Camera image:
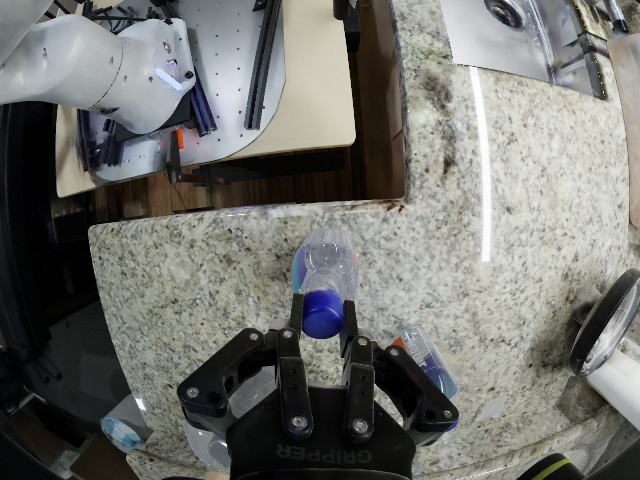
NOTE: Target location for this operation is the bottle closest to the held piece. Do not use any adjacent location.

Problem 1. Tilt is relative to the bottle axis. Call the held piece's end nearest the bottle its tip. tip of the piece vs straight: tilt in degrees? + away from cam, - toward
-15°
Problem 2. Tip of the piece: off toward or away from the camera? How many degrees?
Toward, 15°
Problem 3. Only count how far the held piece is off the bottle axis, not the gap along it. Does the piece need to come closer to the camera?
Yes.
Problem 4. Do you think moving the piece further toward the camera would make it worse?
No
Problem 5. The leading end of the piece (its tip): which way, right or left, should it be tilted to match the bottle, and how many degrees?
Right, 5°
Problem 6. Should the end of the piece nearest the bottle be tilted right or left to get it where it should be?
right
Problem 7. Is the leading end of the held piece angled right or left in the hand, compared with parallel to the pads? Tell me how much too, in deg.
0 degrees
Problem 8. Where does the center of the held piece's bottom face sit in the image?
[321, 304]
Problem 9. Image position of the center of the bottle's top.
[322, 295]
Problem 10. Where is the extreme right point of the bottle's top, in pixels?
[339, 297]
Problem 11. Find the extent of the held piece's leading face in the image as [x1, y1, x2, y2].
[300, 286, 342, 320]
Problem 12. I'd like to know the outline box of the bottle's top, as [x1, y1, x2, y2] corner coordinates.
[306, 279, 339, 310]
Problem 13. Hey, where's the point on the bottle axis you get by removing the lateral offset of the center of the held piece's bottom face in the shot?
[321, 301]
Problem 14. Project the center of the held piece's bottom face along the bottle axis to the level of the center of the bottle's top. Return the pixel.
[322, 298]
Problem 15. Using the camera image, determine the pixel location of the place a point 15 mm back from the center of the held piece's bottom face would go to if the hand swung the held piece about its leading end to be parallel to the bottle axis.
[320, 312]
